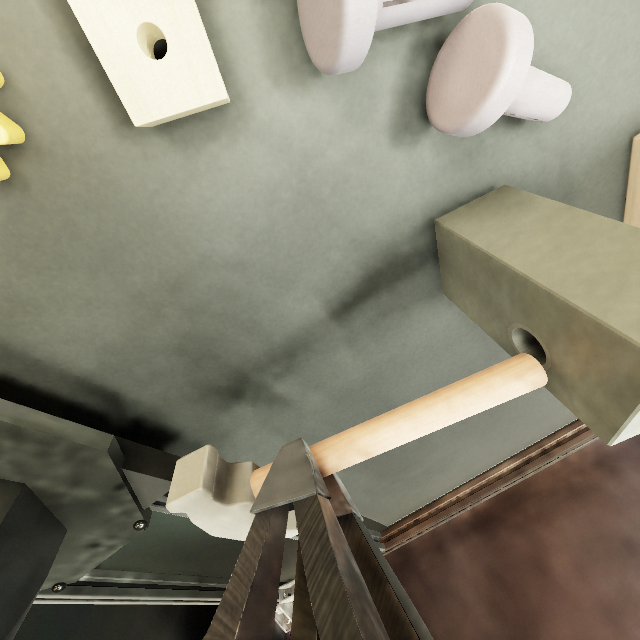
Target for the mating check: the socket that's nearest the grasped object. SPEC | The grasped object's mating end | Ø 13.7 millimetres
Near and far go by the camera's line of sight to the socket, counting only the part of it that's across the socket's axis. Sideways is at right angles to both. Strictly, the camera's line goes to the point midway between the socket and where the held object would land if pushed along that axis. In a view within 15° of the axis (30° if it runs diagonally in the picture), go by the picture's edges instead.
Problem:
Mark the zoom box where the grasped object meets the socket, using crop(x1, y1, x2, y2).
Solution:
crop(420, 250, 640, 470)
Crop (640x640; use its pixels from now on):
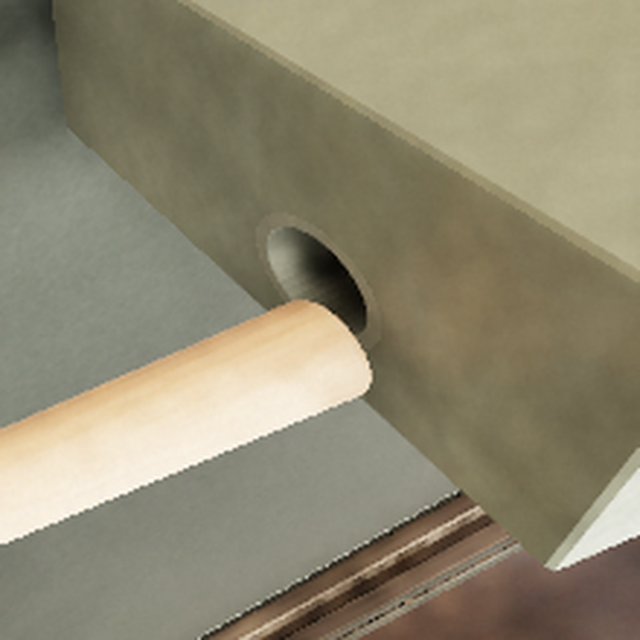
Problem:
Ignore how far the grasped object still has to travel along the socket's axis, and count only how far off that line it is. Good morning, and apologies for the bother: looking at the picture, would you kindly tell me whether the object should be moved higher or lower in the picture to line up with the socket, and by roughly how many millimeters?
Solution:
Higher, by 8.2 mm
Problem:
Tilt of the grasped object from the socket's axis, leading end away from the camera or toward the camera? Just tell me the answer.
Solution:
toward
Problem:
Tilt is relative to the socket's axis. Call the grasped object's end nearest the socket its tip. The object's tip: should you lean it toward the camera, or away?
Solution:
away
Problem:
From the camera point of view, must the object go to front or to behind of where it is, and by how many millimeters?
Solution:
To behind, 4.9 mm
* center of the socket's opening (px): x=314, y=280
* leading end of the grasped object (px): x=337, y=341
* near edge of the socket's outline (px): x=343, y=264
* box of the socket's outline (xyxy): [266, 226, 367, 337]
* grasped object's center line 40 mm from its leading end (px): x=53, y=463
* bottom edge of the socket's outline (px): x=357, y=336
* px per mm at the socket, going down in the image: 7.8
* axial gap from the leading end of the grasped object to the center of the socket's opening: 5.0 mm
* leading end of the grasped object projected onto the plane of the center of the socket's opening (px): x=372, y=325
